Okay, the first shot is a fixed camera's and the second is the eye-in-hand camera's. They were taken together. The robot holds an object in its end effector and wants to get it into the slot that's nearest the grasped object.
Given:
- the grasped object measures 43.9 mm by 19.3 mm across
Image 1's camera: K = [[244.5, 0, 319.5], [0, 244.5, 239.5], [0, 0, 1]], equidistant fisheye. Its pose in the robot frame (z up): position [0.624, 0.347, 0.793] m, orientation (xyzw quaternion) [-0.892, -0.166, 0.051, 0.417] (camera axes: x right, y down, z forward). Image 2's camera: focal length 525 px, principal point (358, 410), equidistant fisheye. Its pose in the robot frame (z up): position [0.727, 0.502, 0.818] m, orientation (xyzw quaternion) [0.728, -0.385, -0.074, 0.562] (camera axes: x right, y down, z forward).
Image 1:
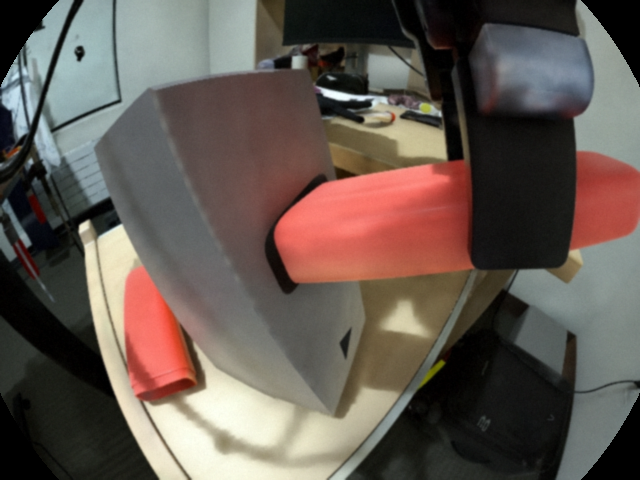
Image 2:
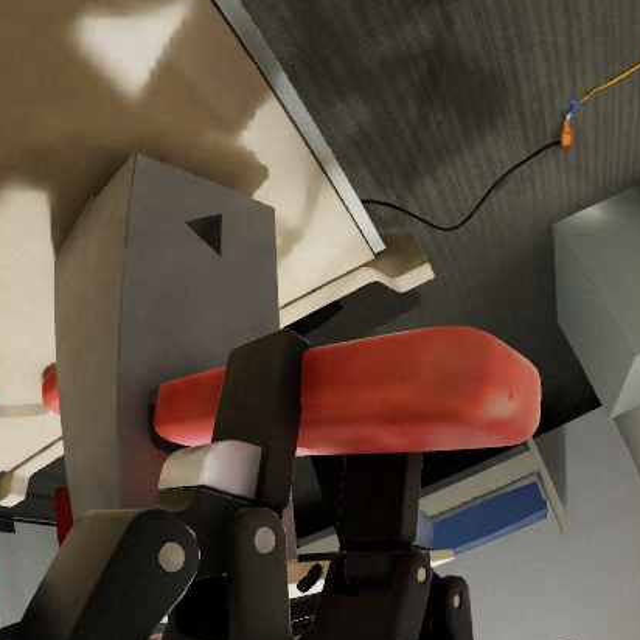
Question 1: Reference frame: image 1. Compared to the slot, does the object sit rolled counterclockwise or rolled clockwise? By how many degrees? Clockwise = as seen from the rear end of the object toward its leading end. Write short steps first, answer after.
Across its leading end, its midline runs from (304, 196) to (322, 250)
Matched to the slot, that would run from (302, 197) to (324, 248)
So it's rolled about 8° clockwise
=> Clockwise, 8 degrees

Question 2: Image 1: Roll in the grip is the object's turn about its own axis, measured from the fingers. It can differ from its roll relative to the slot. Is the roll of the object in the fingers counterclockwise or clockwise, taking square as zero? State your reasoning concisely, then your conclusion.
Across its leading end, its midline runs from (304, 196) to (322, 250)
Square in the fingers, that would run from (306, 195) to (321, 252)
So it's rolled about 7° counterclockwise
=> Counterclockwise

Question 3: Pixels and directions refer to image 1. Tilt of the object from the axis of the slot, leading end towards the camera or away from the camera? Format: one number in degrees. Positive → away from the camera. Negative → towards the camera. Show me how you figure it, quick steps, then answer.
If it were straight, the object would be seen about 64° from end-on
It's seen about 63° from end-on
Its rear end leans 64 - 63 = 1° towards the camera, so its leading end points away from the camera
=> +1

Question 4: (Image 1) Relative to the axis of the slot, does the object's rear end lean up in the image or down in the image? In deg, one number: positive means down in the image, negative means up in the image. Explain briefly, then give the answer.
Leading end at (314, 224)
50 mm back along its center line: (479, 201)
If it were straight, that would be at (480, 223)
The difference has a component of 22.5 px up in the image
At about 3.69 px/mm, that's 22.5 / 3.69 = 6.1 mm
Its rear end leans asin(6.1 / 50) = 7° that way, so its leading end points down in the image
=> -7
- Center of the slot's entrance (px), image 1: (308, 225)
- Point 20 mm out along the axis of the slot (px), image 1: (369, 224)
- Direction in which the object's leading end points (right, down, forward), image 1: [-0.89, 0.11, 0.44]
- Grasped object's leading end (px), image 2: (214, 421)
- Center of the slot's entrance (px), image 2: (211, 421)
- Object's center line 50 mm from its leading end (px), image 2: (318, 408)
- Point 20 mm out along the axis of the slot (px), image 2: (247, 410)
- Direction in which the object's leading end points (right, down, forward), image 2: [-0.73, 0.08, 0.68]
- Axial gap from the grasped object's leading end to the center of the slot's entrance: 2.0 mm
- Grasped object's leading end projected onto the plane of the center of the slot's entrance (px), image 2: (211, 422)
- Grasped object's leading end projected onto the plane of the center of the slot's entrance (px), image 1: (308, 224)

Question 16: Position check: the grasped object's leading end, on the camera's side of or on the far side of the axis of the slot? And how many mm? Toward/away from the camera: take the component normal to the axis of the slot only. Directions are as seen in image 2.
Camera's side, 0.1 mm

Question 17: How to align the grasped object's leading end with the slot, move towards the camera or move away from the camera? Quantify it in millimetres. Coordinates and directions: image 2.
Away, 0.1 mm
